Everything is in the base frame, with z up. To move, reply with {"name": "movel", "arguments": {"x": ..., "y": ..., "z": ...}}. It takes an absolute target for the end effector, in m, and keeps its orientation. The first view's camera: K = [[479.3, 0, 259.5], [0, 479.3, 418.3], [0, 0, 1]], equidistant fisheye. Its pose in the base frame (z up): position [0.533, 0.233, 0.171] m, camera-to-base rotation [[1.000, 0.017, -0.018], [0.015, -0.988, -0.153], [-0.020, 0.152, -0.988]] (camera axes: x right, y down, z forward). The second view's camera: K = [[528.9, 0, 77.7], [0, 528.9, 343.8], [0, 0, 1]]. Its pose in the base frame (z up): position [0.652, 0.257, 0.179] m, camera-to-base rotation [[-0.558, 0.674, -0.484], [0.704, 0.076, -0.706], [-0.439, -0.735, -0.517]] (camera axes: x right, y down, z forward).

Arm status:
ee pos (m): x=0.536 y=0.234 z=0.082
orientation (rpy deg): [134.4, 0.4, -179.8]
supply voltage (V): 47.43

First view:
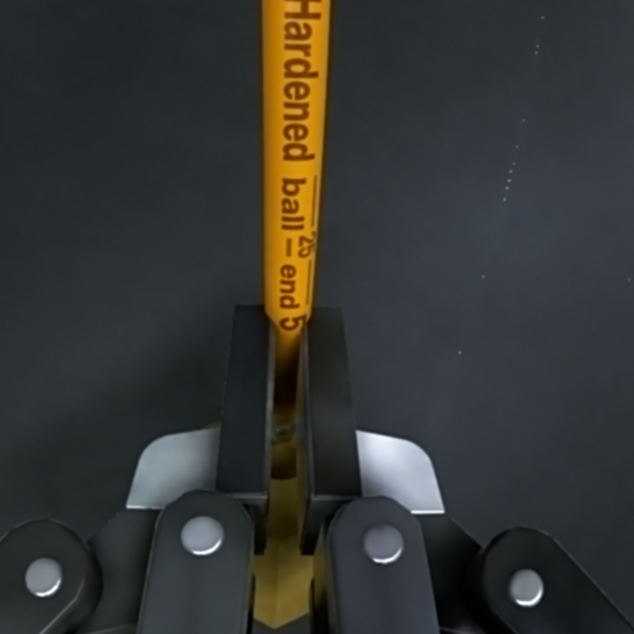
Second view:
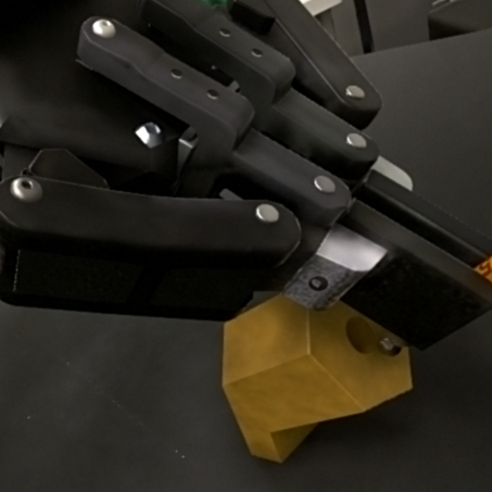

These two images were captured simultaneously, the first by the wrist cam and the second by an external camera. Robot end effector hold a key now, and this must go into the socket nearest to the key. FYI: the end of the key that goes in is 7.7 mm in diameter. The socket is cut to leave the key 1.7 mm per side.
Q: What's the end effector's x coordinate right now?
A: 0.536
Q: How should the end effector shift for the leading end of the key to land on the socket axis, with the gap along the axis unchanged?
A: {"name": "movel", "arguments": {"x": 0.536, "y": 0.231, "z": 0.087}}
